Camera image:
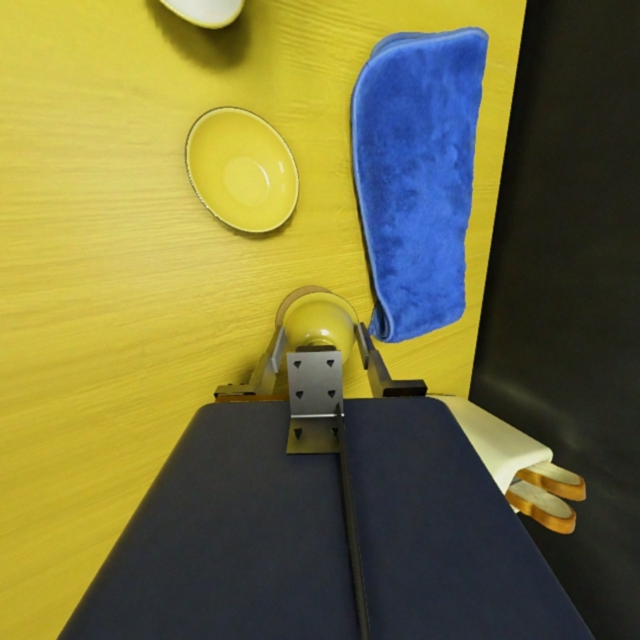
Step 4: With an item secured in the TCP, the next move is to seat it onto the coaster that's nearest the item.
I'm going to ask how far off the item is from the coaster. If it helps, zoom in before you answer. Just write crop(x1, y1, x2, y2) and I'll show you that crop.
crop(260, 240, 410, 390)
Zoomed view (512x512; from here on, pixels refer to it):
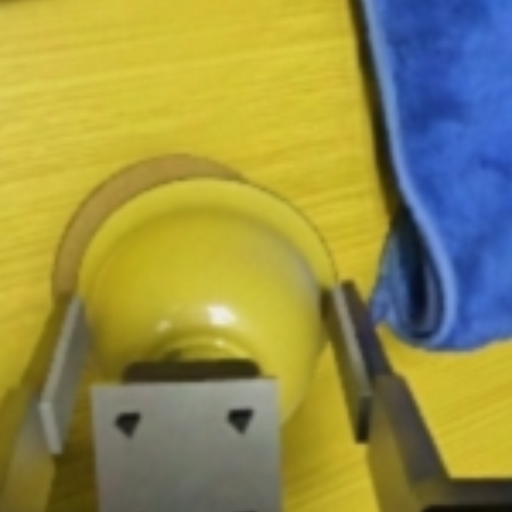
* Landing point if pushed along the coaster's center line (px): (176, 282)

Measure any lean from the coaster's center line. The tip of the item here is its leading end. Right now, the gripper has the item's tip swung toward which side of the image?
Right

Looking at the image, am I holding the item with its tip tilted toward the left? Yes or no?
No
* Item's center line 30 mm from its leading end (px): (205, 345)
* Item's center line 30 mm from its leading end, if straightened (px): (247, 330)

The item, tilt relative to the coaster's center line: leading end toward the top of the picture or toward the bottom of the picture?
Up

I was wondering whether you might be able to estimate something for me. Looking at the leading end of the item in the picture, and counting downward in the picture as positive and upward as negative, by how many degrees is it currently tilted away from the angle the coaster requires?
-8°
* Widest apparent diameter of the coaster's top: 250 px
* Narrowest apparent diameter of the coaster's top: 221 px
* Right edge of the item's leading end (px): (337, 310)
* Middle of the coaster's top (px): (178, 281)
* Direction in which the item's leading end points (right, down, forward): [0.02, -0.40, 0.92]
